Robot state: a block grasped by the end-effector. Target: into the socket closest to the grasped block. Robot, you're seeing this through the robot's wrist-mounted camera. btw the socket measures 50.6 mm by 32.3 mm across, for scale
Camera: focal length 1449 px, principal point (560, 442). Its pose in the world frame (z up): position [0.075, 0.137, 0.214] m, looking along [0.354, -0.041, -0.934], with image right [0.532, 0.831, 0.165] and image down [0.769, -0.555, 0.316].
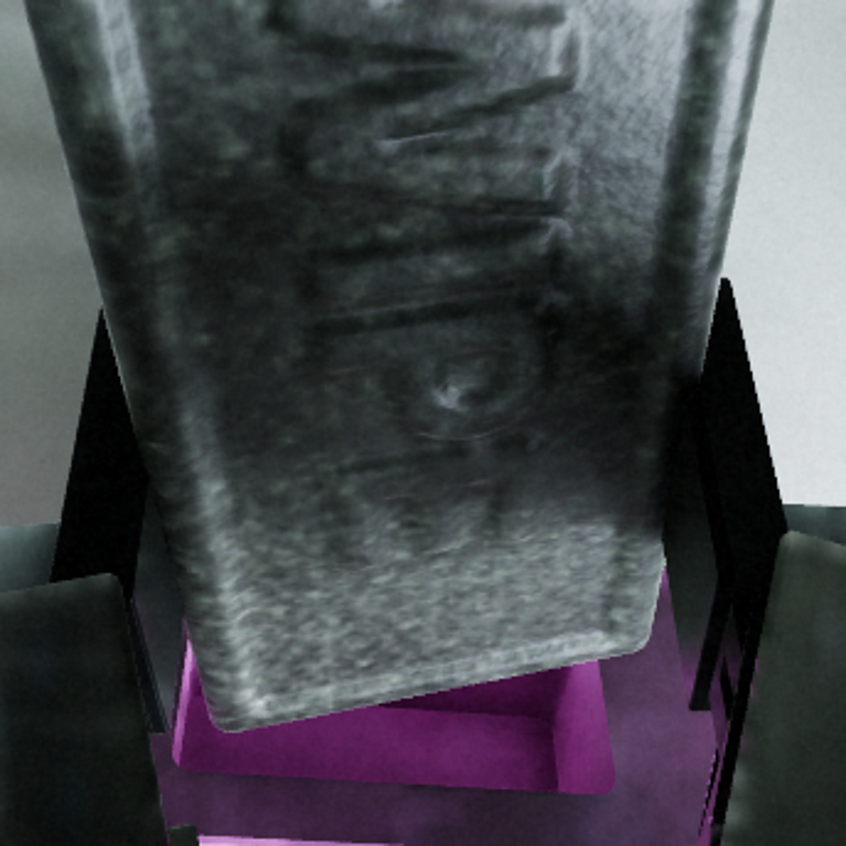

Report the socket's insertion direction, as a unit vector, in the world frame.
[0.70, -0.63, -0.35]

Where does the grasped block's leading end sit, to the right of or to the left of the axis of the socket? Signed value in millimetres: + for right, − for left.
-0.7

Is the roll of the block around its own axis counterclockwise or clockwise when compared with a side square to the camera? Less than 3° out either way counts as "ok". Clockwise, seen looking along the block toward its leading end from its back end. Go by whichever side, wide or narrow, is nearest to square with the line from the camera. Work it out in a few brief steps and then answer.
Across its leading end, its midline runs from (200, 623) to (613, 547)
Square to the camera, that would run from (199, 593) to (620, 574)
So it's rolled about 10° counterclockwise
Final answer: Counterclockwise

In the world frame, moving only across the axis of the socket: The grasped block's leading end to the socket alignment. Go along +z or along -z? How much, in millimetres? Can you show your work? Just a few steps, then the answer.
Move right ≈ 0.7 mm, along [0.70, 0.69, 0.15]
Move to the far side ≈ -3.7 mm, along [-0.15, 0.35, -0.92]
z: 0.7 × 0.15 + -3.7 × -0.92 = 3.5 mm
Final answer: 3.5 mm +z

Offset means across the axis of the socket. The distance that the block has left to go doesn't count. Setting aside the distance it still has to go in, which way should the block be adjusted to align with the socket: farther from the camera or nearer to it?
Nearer

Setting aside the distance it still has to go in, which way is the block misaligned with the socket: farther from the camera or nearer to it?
Farther

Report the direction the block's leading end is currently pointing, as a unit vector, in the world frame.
[0.73, -0.43, -0.53]

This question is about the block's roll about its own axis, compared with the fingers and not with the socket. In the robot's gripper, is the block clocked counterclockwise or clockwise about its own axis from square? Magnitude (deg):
11° counterclockwise

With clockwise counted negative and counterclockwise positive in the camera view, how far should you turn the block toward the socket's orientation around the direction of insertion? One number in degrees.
-11°

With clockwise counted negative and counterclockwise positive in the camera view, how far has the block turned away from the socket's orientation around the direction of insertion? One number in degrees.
+11°

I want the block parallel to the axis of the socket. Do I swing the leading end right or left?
Left

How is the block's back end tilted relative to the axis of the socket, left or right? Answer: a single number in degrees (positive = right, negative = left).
-8

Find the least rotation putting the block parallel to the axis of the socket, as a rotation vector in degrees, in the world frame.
[-10, -6, -9]

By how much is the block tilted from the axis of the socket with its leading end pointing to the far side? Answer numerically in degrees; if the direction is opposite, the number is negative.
13

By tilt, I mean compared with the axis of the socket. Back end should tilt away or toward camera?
away

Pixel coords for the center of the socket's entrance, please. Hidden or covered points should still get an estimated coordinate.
(400, 675)

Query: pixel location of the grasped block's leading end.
(412, 584)

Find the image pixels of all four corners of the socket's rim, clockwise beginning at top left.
(199, 564), (588, 597), (618, 795), (169, 769)

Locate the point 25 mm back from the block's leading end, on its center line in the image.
(408, 450)

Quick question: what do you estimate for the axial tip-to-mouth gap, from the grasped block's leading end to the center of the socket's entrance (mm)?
11.7

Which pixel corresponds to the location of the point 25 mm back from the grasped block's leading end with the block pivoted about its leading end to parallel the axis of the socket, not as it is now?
(447, 418)

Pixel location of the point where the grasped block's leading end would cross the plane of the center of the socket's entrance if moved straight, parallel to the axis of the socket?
(398, 652)

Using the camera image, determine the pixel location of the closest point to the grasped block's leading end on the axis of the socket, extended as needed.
(414, 606)
